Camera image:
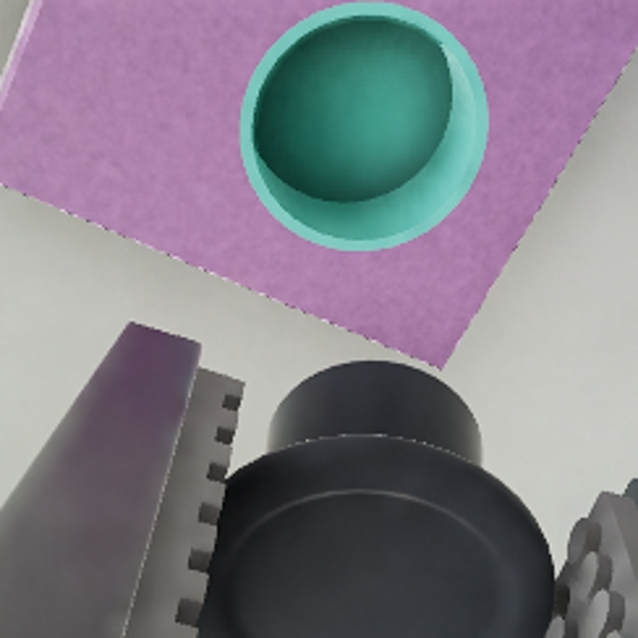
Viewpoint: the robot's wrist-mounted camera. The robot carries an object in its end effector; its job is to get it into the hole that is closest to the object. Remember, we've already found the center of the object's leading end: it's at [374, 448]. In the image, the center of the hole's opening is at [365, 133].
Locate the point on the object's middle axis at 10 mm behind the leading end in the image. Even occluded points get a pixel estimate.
[369, 535]

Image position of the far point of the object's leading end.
[409, 525]

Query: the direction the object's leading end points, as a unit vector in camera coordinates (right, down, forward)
[0.02, -0.62, 0.79]

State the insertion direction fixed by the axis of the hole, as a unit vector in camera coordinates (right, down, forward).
[-0.18, -0.53, 0.83]

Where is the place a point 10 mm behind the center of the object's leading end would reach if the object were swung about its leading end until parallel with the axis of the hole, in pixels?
[398, 523]

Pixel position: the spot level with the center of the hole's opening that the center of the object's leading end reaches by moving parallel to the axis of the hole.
[321, 280]

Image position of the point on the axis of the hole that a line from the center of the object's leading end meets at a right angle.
[437, 269]

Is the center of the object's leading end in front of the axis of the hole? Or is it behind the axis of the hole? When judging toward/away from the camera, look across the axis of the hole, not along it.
Behind

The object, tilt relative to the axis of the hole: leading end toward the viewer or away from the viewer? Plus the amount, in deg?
1° toward

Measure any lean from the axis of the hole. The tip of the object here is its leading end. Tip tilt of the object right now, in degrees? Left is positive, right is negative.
-13°

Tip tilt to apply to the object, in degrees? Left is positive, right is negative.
+13°
